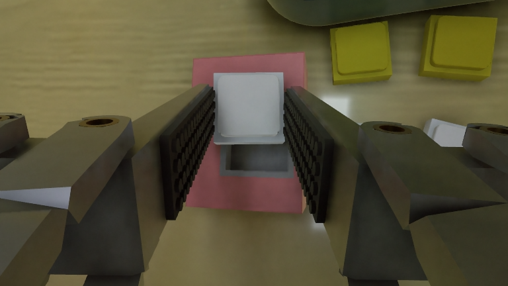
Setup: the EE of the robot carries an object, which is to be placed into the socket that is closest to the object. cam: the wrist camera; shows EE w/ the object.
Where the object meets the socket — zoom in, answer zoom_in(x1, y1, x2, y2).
zoom_in(160, 80, 330, 250)
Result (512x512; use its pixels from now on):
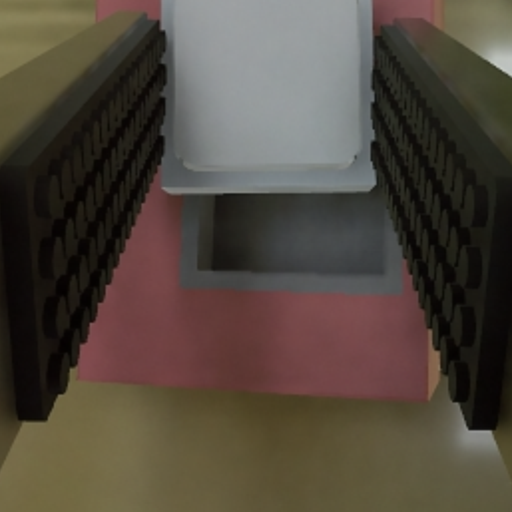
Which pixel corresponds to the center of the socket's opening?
(290, 177)
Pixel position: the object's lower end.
(268, 94)
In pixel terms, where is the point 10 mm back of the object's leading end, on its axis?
(267, 79)
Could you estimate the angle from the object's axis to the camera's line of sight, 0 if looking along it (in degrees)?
12°
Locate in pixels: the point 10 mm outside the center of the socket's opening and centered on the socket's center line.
(277, 170)
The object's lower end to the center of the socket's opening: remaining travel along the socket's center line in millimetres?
Hard to tell when looking along the axis: about 5 to 21 mm. A look from the side would help.
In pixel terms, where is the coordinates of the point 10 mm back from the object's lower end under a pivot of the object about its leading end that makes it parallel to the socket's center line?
(251, 80)
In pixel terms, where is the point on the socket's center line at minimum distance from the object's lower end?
(271, 168)
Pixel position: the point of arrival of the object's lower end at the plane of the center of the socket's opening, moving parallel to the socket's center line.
(287, 110)
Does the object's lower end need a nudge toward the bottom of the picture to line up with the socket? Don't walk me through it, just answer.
Yes
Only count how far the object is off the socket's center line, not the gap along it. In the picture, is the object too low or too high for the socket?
It's too high in the picture.
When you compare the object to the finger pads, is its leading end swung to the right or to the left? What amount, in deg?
Right, 1°
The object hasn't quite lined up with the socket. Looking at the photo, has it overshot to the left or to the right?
It has overshot to the left.
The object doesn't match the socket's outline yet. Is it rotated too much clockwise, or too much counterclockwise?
It's rotated too much counterclockwise.
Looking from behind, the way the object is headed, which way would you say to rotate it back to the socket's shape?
Clockwise.
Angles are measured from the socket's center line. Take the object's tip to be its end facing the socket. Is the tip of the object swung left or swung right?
It's swung left.
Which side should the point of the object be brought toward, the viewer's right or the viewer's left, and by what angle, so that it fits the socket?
The viewer's right, 13°
